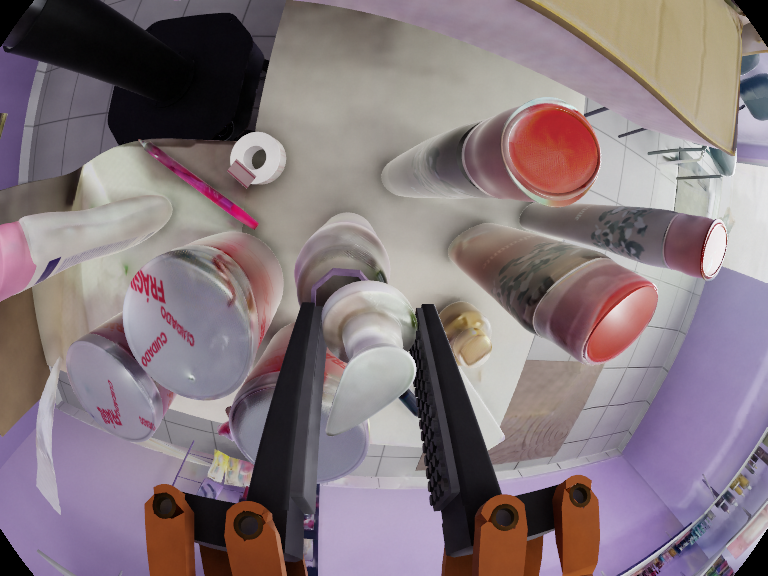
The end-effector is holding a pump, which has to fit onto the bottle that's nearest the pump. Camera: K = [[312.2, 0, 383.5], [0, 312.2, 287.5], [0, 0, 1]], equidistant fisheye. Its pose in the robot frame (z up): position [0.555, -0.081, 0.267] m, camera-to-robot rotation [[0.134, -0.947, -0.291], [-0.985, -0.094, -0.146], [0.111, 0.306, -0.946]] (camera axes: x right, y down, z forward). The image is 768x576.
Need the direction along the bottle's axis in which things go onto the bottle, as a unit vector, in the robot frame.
[0.00, 0.00, -1.00]

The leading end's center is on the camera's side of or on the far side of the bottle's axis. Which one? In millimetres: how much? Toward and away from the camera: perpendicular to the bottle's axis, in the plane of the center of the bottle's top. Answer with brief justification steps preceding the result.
Leading end at (367, 320), bottle at (343, 304)
Gap along the axis ≈ 11.6 mm
Pushed straight on, it lands at (365, 307)
Its miss has a component of 4.7 px away from the camera
Scale that way ≈ 2.51 px/mm
Offset = 4.7 / 2.51 = 1.9 mm
Answer: Far side, 1.9 mm

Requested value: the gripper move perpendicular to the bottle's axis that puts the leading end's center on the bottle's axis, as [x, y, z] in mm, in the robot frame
[0.6, 8.1, 0.0]

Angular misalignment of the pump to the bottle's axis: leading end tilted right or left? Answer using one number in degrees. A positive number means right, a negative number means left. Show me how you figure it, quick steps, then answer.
Leading end at (367, 320)
20 mm back along its center line: (371, 359)
If it were straight, that would be at (371, 348)
The difference has a component of 0.0 px left
At about 3.53 px/mm, that's 0.0 / 3.53 = 0.0 mm
Its rear end leans asin(0.0 / 20) = 0° that way
Answer: 0

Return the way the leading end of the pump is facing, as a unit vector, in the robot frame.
[0.19, 0.03, -0.98]

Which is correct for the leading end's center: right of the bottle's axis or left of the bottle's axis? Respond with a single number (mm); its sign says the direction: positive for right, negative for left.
+7.9

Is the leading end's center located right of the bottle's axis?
Yes

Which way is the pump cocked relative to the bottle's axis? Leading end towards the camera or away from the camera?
Towards

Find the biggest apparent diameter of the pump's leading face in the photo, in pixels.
91 px

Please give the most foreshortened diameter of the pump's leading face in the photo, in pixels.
75 px

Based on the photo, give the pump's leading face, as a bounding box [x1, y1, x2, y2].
[321, 279, 412, 354]

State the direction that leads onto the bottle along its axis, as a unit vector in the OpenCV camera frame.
[-0.11, -0.31, 0.95]

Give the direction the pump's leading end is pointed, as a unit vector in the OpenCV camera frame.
[-0.11, -0.48, 0.87]

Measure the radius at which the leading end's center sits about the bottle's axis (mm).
8.1 mm
